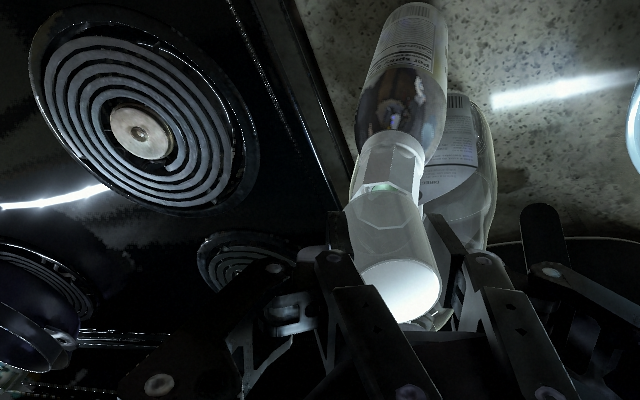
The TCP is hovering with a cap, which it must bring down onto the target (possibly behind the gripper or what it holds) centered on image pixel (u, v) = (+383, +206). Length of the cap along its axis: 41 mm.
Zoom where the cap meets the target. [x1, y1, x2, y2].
[300, 170, 480, 350]
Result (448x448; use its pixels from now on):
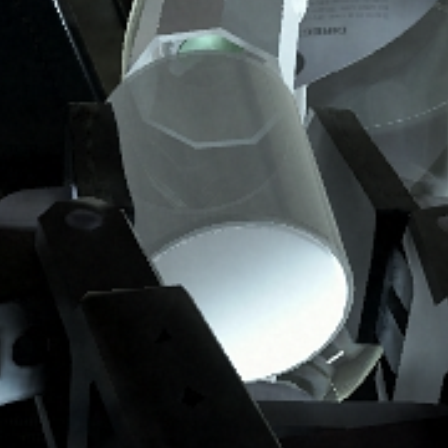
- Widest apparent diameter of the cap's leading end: 206 px
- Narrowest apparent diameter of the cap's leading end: 162 px
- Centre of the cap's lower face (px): (197, 136)
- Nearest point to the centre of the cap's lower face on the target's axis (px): (200, 129)

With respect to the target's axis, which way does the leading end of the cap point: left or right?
Left

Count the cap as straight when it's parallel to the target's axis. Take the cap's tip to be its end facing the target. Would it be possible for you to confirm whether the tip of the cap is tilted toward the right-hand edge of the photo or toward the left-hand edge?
It is tilted toward the left-hand edge.
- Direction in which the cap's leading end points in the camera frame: [-0.02, -0.55, 0.84]
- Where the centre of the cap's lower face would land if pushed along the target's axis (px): (204, 97)
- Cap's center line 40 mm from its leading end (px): (236, 304)

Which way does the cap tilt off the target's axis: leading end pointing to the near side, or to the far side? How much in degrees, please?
Far side, 10 degrees

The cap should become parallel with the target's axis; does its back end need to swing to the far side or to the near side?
Far side
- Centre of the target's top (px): (207, 91)
